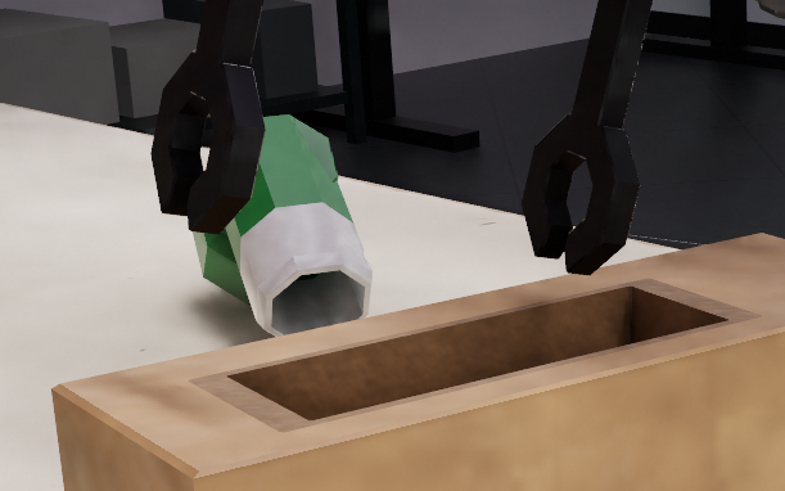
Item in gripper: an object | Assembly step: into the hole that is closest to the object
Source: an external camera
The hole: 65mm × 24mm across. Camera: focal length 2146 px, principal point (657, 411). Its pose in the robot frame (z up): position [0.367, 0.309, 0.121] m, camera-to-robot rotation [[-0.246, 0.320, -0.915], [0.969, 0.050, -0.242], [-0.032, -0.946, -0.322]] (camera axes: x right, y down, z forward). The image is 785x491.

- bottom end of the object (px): (388, 246)
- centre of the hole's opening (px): (485, 347)
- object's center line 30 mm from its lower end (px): (436, 24)
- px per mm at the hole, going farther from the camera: 2.2
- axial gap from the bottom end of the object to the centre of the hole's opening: 14.1 mm
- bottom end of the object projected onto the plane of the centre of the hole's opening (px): (395, 347)
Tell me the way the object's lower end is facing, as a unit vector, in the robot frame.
[0.16, -0.24, -0.96]
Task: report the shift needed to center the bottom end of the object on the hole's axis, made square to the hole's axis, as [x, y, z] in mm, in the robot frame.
[-1.9, 12.1, 0.0]
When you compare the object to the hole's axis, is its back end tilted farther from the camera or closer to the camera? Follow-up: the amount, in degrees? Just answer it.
farther, 4°
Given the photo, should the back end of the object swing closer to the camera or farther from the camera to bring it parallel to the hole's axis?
closer
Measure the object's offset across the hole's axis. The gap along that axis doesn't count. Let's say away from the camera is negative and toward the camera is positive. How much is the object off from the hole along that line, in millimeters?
-2.5 mm
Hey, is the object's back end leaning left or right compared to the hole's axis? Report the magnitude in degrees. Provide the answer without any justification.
right, 16°
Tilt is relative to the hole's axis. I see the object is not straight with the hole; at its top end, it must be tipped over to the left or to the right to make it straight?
It must be tipped to the left.
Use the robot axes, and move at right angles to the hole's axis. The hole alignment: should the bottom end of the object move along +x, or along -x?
-x
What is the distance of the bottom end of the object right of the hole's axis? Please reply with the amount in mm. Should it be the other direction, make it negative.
-12.0
